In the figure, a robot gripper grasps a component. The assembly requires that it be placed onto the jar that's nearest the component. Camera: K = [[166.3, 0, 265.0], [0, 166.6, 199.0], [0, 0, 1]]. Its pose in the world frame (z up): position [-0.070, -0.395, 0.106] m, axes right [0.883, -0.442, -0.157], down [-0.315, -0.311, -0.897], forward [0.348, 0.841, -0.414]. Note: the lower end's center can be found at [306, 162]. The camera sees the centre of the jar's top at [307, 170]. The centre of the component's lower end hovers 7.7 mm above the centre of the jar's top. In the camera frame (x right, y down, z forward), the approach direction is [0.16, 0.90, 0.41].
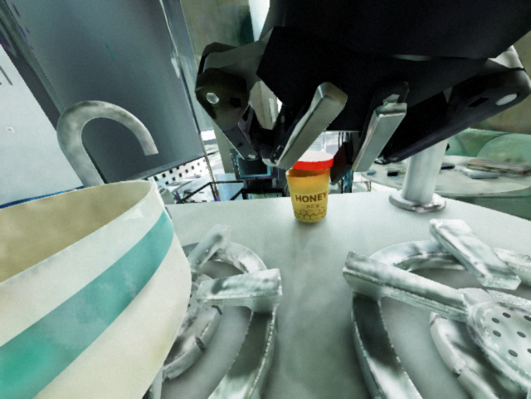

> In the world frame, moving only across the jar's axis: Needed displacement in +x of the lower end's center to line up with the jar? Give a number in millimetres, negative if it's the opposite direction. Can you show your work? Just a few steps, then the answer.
Move right ≈ -0.1 mm, along [0.78, -0.62, 0.00]
Move away from the camera ≈ 0.2 mm, along [0.62, 0.78, 0.00]
x: -0.1 × 0.78 + 0.2 × 0.62 = 0.0 mm
Answer: 0.0
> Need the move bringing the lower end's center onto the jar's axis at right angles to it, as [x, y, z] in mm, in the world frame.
[0.0, 0.2, 0.0]
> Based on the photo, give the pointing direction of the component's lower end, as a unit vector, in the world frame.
[-0.10, 0.11, -0.99]
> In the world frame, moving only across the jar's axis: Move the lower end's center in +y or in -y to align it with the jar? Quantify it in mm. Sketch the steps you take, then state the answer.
Move right ≈ -0.1 mm, along [0.78, -0.62, 0.00]
Move away from the camera ≈ 0.2 mm, along [0.62, 0.78, 0.00]
y: -0.1 × -0.62 + 0.2 × 0.78 = 0.2 mm
Answer: +y, 0.2 mm
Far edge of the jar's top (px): [306, 164]
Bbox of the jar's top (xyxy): [285, 164, 330, 177]
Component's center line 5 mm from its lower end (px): [307, 157]
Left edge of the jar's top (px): [285, 172]
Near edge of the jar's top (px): [307, 177]
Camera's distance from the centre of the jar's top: 18.1 cm
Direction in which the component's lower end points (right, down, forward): [0.02, 0.89, 0.46]
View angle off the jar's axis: 74°
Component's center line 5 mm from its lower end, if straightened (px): [306, 157]
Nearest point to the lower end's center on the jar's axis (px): [306, 162]
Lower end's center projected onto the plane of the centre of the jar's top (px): [307, 170]
